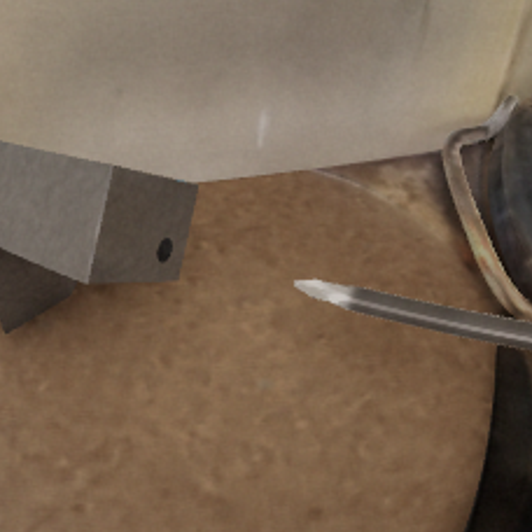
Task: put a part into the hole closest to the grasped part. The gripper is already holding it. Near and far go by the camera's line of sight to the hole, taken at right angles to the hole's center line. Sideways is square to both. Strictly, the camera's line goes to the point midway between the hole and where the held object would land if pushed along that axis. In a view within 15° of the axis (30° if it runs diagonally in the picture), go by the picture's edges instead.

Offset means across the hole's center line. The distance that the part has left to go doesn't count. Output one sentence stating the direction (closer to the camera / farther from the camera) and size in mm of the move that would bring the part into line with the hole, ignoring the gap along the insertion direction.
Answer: Move it 2.0 mm farther from the camera.

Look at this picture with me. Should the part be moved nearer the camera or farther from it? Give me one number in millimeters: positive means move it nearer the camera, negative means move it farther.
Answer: -2.0 mm

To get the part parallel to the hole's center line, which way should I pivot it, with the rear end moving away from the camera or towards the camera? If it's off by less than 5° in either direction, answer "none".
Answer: none

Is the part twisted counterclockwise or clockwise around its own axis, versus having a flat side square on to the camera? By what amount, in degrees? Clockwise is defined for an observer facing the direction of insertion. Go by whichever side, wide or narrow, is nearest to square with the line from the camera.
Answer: Unclear from this view: somewhere between 7° clockwise and 37° counterclockwise. A closer look or another angle would help.
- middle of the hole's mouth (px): (164, 250)
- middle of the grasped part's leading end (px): (294, 283)
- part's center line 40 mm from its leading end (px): (472, 325)
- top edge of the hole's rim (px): (168, 238)
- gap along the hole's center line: 36.8 mm
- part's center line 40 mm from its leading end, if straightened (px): (474, 320)
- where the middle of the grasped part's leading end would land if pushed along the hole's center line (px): (161, 248)
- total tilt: 2°
